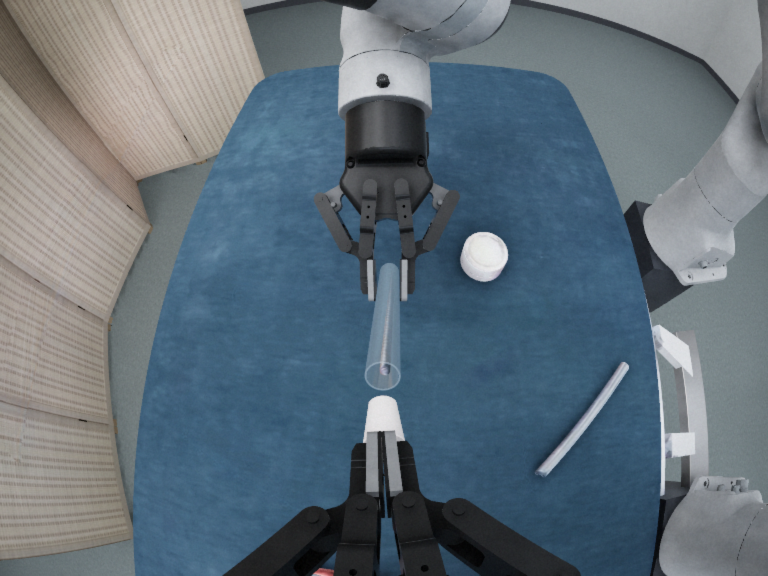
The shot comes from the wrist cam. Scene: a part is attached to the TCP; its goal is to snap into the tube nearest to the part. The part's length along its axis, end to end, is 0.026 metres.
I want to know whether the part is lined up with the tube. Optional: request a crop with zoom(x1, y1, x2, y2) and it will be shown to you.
zoom(310, 310, 440, 440)
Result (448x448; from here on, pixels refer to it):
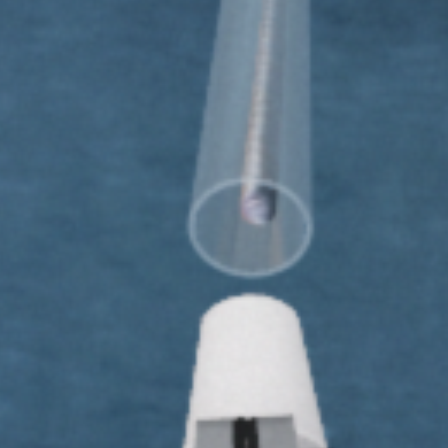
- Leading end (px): (250,320)
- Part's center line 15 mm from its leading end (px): (253,400)
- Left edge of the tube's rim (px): (194,227)
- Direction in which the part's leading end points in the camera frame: [-0.03, -0.58, 0.82]
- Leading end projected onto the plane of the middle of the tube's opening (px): (253,249)
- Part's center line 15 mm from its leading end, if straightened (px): (246,385)

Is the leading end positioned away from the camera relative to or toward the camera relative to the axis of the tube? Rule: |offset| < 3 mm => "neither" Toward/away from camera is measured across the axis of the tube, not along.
Away

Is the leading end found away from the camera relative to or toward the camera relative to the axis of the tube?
Away

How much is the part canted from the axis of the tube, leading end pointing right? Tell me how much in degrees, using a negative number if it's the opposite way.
-4

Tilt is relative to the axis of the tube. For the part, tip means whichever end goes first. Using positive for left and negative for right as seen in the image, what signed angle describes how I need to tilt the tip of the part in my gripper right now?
-4°

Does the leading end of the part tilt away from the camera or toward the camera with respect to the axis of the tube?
Toward
